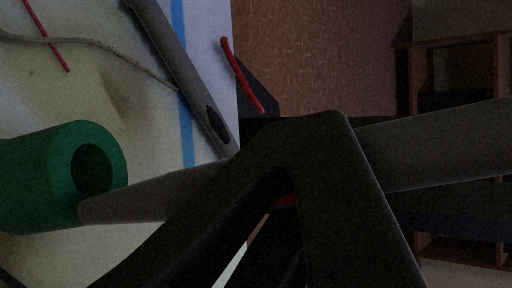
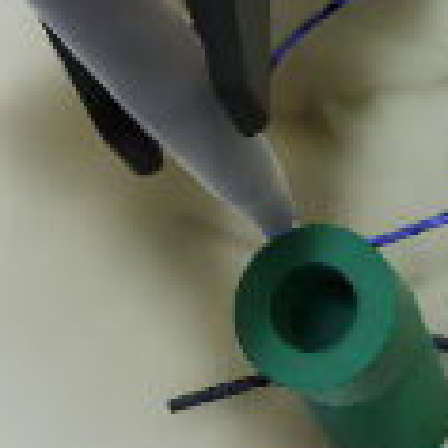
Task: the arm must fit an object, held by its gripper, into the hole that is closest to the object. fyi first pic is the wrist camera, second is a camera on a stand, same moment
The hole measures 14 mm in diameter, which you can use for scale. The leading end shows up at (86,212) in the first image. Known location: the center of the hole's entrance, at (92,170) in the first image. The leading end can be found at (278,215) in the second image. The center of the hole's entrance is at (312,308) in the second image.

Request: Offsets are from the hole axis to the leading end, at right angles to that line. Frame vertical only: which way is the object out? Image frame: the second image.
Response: Toward the top
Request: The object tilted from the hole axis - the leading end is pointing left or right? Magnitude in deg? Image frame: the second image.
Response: left, 1.6°
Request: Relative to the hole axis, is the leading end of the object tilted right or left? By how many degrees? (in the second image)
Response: left, 1.6°
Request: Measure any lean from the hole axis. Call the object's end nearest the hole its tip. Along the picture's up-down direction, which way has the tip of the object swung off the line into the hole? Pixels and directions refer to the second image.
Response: Downward
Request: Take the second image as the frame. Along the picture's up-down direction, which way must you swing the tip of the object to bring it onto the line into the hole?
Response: Upward
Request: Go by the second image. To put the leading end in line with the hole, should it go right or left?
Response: right
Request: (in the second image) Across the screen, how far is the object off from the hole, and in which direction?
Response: 4.2 mm to the left
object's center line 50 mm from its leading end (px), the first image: (290,176)
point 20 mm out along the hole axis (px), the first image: (157,156)
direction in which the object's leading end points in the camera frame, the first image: [-0.87, 0.19, 0.45]
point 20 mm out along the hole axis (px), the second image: (282,287)
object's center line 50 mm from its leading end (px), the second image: (189,107)
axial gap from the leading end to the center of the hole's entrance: 6.0 mm
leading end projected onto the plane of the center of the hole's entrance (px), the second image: (287,223)
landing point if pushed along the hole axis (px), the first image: (66,216)
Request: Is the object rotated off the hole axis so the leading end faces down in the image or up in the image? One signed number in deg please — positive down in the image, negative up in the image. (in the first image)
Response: 0.4
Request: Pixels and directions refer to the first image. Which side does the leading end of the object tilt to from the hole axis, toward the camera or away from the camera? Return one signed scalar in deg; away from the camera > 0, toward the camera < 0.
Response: 3.0
